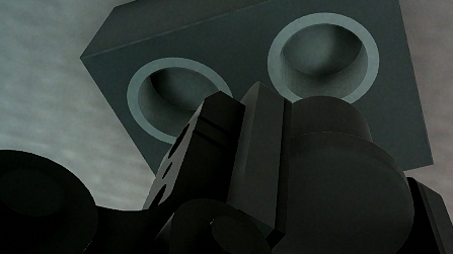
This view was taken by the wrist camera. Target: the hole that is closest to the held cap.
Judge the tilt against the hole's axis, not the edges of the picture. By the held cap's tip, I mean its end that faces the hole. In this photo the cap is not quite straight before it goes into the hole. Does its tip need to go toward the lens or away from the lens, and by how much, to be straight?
Toward the lens, 4.9°

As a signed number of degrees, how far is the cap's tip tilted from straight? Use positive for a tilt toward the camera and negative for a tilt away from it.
-4.9°

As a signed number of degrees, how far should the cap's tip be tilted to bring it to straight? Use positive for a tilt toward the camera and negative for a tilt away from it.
+4.9°

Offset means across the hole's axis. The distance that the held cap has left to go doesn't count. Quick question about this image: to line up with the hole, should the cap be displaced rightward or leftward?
It should be displaced rightward.

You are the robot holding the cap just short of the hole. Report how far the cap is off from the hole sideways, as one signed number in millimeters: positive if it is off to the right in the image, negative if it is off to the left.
-2.0 mm

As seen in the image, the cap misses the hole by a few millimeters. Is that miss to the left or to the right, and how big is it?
To the left, 2.0 mm
